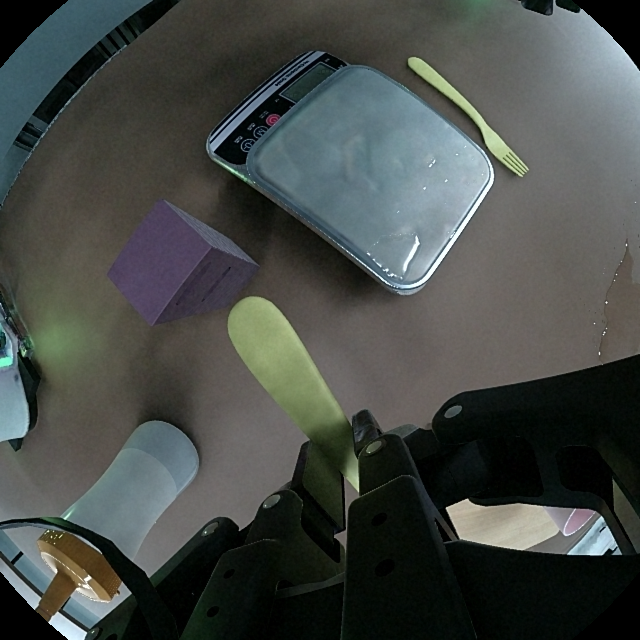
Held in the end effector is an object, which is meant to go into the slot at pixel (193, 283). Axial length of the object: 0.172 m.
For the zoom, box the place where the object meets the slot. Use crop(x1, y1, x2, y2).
crop(100, 150, 470, 520)
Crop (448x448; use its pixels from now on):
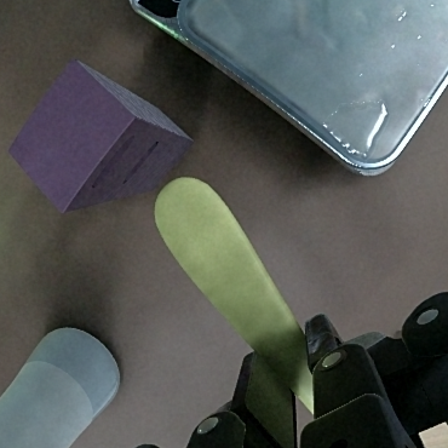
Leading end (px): (168, 183)
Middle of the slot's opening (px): (112, 162)
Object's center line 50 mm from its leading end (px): (258, 315)
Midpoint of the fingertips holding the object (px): (292, 357)
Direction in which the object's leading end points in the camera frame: [-0.57, -0.82, 0.05]
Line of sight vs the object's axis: 74.6°
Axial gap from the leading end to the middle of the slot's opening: 21 mm
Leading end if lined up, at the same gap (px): (155, 203)
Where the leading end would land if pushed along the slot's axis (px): (123, 140)
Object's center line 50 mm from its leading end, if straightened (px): (283, 286)

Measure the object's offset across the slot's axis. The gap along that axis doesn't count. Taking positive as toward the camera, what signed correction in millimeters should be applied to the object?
-8 mm

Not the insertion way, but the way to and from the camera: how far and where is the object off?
8 mm too close to the camera

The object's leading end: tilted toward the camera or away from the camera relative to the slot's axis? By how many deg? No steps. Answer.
Away, 6.5°

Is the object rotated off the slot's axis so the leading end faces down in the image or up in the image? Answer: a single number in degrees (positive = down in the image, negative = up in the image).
-14.2

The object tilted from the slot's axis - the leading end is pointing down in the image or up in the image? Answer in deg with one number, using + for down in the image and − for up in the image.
-14.2
